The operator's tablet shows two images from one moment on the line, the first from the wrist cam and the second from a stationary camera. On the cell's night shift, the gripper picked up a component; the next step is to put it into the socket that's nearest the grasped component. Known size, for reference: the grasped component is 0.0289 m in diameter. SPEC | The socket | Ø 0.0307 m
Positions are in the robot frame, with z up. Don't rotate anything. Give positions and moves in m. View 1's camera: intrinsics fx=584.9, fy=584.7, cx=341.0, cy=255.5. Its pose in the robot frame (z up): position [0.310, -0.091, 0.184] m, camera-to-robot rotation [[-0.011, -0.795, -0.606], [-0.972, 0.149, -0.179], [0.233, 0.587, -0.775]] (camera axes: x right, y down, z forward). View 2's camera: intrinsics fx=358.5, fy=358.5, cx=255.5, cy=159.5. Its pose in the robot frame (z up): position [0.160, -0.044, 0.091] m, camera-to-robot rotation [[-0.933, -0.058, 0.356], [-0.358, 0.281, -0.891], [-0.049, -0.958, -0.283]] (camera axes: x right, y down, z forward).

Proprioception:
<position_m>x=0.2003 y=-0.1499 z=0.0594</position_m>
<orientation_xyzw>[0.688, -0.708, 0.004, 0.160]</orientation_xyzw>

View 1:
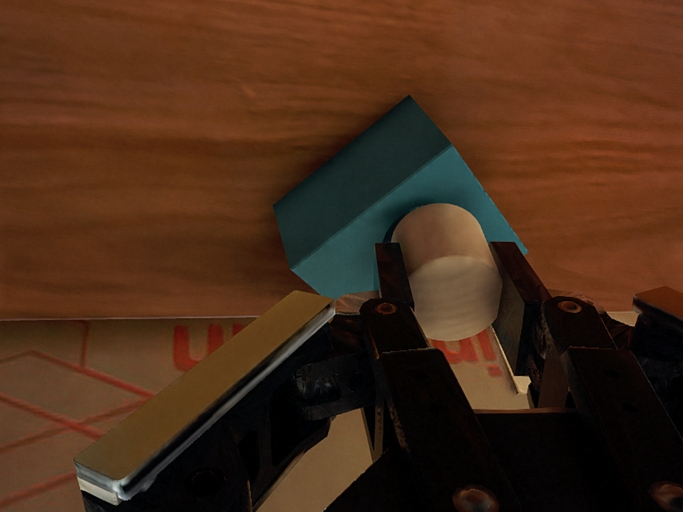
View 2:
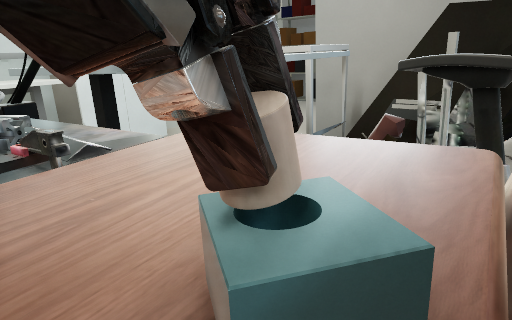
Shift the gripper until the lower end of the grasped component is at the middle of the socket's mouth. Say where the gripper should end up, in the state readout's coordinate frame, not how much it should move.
x=0.1945 y=-0.1498 z=0.0511

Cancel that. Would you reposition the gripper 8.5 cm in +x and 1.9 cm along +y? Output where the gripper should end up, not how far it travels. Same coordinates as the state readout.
x=0.2853 y=-0.1309 z=0.0594

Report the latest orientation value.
[0.688, -0.708, 0.004, 0.160]
